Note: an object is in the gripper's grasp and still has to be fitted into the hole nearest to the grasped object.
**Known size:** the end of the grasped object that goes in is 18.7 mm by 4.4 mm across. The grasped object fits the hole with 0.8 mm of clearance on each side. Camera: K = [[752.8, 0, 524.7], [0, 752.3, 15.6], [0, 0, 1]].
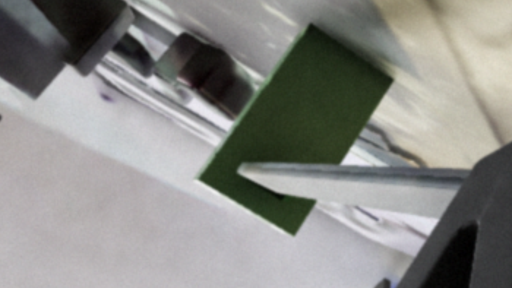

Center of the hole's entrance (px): [269, 183]
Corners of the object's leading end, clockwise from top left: [242, 161], [285, 183], [279, 194], [235, 172]
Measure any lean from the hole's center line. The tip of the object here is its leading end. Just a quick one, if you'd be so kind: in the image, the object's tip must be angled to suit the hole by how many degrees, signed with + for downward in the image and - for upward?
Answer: +2°
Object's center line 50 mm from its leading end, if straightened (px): [284, 177]
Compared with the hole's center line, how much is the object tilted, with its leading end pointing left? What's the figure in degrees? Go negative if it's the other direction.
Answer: 6
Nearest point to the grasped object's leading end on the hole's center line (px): [272, 183]
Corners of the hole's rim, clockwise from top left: [251, 162], [297, 190], [287, 204], [241, 176]
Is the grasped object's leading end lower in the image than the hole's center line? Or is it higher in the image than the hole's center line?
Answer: Higher
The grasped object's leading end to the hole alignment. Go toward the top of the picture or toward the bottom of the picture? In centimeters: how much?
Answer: Down, 0.20 cm
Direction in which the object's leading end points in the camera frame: [-0.53, 0.15, 0.83]
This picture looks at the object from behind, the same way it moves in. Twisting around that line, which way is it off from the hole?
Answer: Counterclockwise.
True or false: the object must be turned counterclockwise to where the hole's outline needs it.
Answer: False
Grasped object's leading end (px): [261, 177]
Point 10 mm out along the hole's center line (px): [273, 183]
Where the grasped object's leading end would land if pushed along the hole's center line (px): [258, 177]
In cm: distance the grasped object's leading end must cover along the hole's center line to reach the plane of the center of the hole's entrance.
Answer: Unclear from nearly end-on: about 0.00 to 1.30 cm. A look from the side would settle it.
